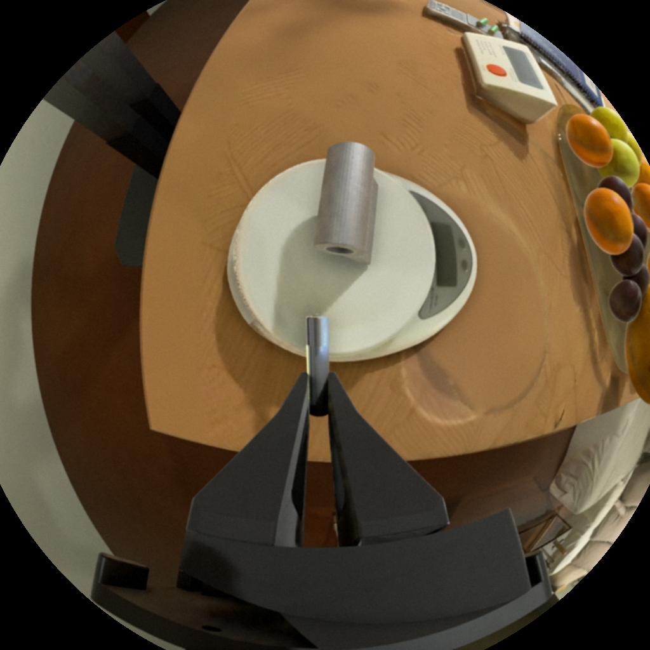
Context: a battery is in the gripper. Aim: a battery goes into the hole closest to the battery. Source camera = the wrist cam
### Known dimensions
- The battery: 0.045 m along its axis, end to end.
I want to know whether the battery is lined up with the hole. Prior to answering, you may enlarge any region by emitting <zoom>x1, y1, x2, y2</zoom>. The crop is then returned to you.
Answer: <zoom>230, 190, 450, 410</zoom>
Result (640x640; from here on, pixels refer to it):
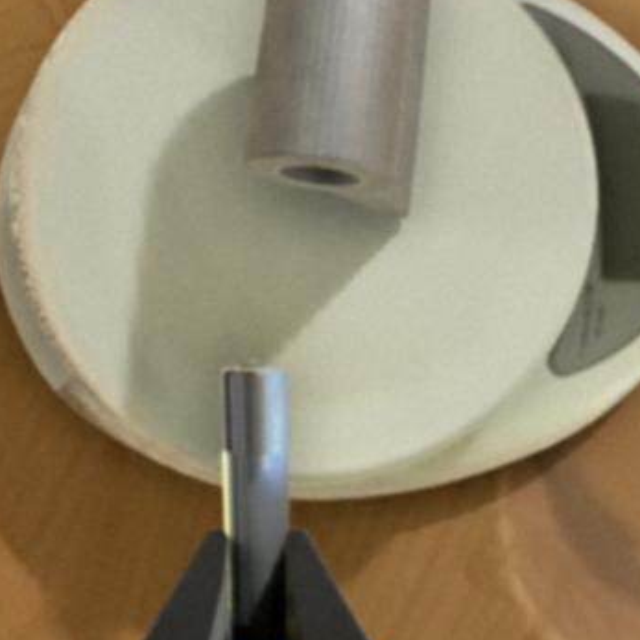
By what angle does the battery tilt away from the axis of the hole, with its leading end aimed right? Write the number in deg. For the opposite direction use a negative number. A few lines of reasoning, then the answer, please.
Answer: Leading end at [252, 361]
30 mm back along its center line: [255, 560]
If it were straight, that would be at [228, 558]
The difference has a component of 27.0 px right
At about 6.63 px/mm, that's 27.0 / 6.63 = 4.1 mm
Its tail end leans asin(4.1 / 30) = 8° that way, so its leading end points left
Answer: -8
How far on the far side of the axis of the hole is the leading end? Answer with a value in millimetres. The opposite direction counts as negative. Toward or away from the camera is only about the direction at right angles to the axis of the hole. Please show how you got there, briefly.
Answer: Leading end at [252, 361], hole at [318, 176]
Gap along the axis ≈ 26.7 mm
Pushed straight in, it lands at [276, 178]
Its miss has a component of 8.2 px farther from the camera
Scale that way ≈ 1.38 px/mm
Offset = 8.2 / 1.38 = 5.9 mm
Answer: 5.9
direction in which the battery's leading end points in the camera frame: [-0.01, -0.99, -0.10]
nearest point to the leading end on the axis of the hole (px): [293, 369]
